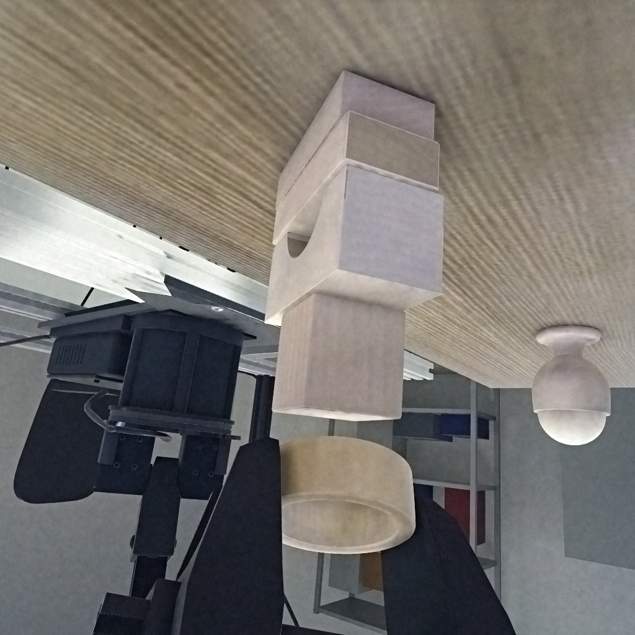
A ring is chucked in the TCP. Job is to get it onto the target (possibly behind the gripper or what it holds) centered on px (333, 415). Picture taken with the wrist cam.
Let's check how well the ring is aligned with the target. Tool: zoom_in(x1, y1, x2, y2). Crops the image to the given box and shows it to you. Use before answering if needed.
zoom_in(220, 320, 460, 560)
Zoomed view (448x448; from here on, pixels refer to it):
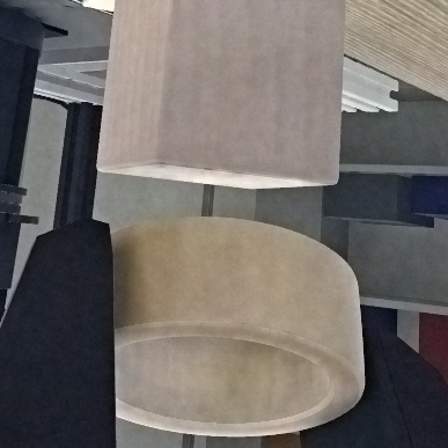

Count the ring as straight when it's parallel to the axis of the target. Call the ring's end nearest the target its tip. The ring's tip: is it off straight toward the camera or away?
Away, by 28°.

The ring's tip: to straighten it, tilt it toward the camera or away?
Toward, by 28°.

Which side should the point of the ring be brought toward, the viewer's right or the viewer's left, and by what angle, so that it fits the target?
The viewer's right, 2°

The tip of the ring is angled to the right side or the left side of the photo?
It is angled to the left side.

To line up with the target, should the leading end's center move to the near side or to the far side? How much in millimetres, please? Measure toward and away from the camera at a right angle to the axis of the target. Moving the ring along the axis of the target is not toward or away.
Unclear from this view: probably between 5.0 mm to the near side and 5.0 mm to the far side. A closer look or another angle would help.

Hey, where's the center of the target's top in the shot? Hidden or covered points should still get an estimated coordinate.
(210, 178)

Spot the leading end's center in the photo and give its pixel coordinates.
(216, 287)

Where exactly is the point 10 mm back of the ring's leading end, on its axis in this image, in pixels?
(213, 353)

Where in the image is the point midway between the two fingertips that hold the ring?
(213, 306)

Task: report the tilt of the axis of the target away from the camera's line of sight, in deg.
86 degrees

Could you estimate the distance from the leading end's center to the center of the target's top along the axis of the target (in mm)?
15.7 mm

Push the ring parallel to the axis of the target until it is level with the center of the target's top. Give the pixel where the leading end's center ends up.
(224, 179)
